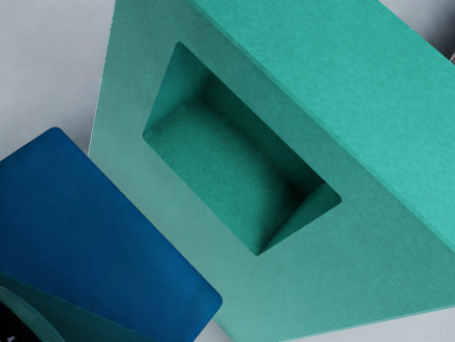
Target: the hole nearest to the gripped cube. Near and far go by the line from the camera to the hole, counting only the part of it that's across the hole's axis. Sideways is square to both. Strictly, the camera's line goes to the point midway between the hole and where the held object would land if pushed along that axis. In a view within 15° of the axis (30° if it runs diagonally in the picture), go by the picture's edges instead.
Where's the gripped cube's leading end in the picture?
(122, 241)
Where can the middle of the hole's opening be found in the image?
(222, 162)
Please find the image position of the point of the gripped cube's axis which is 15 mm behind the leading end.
(71, 288)
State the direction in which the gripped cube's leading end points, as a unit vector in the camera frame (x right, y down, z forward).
[0.62, -0.51, 0.59]
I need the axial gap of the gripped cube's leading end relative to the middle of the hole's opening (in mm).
32.3 mm
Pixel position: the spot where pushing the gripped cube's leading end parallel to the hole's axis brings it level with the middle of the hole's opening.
(209, 161)
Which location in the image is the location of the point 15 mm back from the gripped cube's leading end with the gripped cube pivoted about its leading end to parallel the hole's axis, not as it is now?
(71, 287)
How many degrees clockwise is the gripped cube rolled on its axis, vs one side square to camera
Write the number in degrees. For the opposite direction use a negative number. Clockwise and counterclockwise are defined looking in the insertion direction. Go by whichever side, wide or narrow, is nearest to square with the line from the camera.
-7
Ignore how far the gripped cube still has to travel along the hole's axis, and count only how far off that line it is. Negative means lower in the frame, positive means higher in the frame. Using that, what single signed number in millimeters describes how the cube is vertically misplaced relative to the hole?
+2.5 mm
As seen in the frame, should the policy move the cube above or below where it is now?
Below
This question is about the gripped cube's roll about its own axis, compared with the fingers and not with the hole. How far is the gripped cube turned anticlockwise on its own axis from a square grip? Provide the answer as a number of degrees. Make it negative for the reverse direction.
0
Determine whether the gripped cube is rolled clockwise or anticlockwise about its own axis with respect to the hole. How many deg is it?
Anticlockwise, 1°
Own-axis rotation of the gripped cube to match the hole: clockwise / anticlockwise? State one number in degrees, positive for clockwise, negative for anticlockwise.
1
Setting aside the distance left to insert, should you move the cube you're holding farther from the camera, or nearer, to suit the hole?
Nearer
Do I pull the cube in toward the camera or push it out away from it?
Pull it in toward the camera, 5.3 mm.
